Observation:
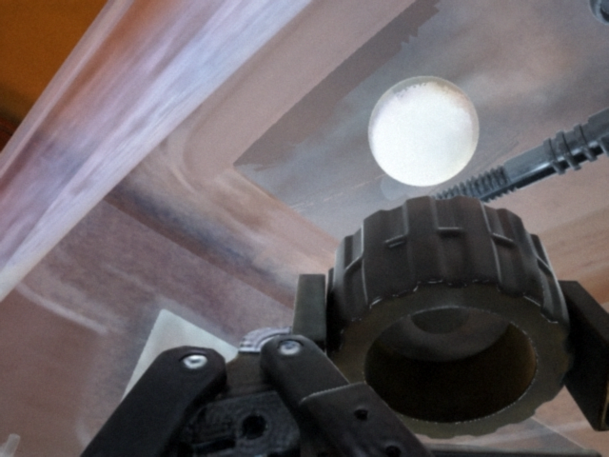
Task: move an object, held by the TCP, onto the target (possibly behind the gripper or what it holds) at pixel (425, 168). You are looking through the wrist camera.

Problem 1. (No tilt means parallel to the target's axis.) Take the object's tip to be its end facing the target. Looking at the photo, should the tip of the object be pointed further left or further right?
It should be pointed further right.

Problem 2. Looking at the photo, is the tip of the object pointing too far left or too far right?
It's pointing too far left.

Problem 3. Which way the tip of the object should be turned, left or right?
It should be turned to the right.

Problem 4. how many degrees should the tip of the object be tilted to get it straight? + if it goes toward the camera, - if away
+14°

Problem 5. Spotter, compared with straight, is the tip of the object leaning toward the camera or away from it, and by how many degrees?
Away from the camera, 14°

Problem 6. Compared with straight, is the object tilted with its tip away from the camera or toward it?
It's tilted with its tip away from the camera.

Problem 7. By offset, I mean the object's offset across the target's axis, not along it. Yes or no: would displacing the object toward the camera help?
Yes

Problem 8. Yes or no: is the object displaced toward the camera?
No
